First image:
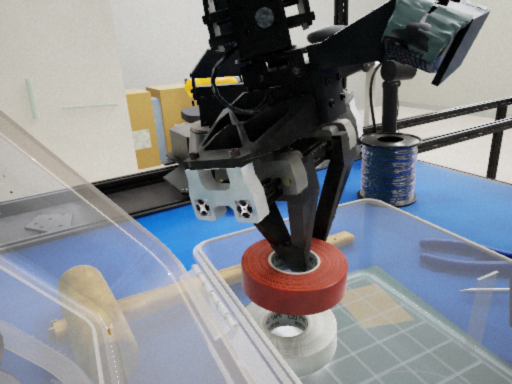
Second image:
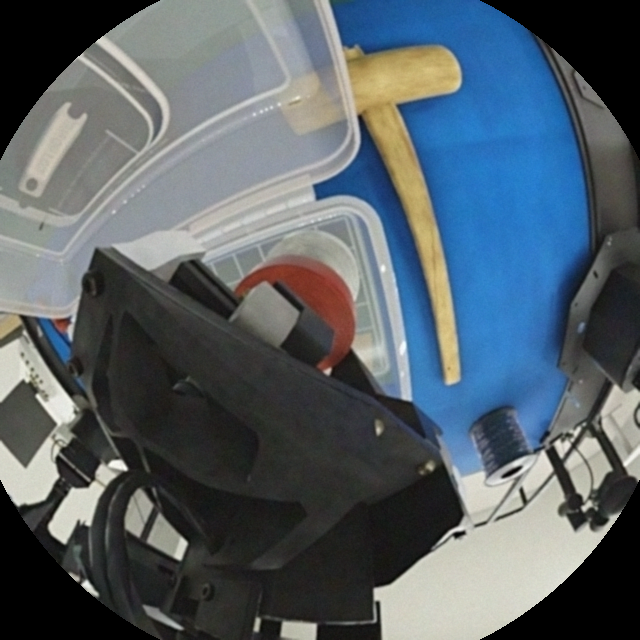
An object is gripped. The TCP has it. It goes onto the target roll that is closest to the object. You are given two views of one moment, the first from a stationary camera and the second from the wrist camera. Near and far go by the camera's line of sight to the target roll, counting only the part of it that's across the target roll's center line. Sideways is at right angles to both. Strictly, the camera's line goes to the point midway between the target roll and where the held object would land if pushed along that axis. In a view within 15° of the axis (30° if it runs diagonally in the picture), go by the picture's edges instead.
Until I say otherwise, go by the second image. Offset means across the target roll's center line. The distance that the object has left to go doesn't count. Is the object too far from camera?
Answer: Yes

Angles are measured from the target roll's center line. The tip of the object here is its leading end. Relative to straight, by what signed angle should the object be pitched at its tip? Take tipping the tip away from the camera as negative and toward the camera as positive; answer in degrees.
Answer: -3°

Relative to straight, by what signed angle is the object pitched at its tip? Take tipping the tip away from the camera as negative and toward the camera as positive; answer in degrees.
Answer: +3°
